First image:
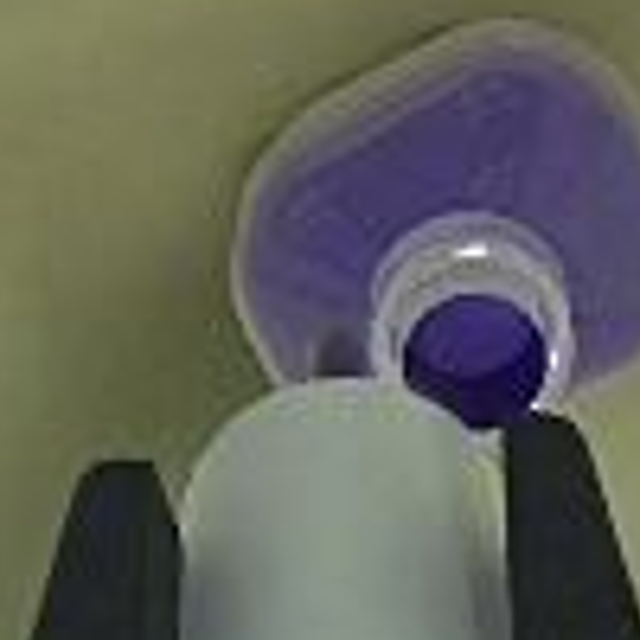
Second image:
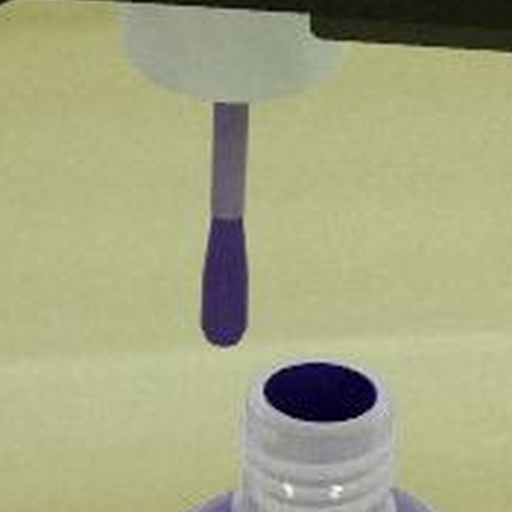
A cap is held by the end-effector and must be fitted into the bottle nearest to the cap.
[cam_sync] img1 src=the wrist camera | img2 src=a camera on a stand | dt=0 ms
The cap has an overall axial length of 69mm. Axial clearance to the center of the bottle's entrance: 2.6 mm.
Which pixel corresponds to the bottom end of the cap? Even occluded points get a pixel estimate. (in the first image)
(341, 343)
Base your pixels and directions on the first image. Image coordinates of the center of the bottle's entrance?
(475, 364)
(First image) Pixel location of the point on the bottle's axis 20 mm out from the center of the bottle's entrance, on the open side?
(488, 463)
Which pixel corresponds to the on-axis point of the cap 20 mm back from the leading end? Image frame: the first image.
(343, 469)
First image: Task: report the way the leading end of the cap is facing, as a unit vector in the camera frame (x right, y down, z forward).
[-0.01, -0.41, 0.91]
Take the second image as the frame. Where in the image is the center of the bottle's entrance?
(320, 391)
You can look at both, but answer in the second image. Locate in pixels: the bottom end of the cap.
(223, 337)
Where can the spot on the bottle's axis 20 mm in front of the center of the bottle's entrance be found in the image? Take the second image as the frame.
(332, 174)
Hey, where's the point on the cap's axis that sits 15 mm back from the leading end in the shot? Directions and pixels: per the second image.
(228, 183)
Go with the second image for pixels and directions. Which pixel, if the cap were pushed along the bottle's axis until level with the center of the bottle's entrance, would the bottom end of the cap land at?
(222, 364)
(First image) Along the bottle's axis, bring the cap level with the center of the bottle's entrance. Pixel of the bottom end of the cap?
(341, 331)
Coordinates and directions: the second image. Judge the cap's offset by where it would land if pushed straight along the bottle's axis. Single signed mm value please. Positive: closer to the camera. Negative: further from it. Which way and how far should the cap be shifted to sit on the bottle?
3.4
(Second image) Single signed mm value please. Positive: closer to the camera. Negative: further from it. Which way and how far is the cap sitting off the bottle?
-3.4
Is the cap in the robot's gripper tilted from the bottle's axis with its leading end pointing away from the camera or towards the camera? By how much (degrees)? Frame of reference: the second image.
5 degrees away
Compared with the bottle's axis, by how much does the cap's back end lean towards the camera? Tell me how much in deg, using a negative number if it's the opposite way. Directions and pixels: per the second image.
5
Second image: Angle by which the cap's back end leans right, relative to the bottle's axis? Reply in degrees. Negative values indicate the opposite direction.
0
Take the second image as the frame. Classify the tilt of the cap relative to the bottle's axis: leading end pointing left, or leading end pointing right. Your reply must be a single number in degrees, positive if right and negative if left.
0
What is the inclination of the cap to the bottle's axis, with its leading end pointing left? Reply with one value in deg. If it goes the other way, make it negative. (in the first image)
1
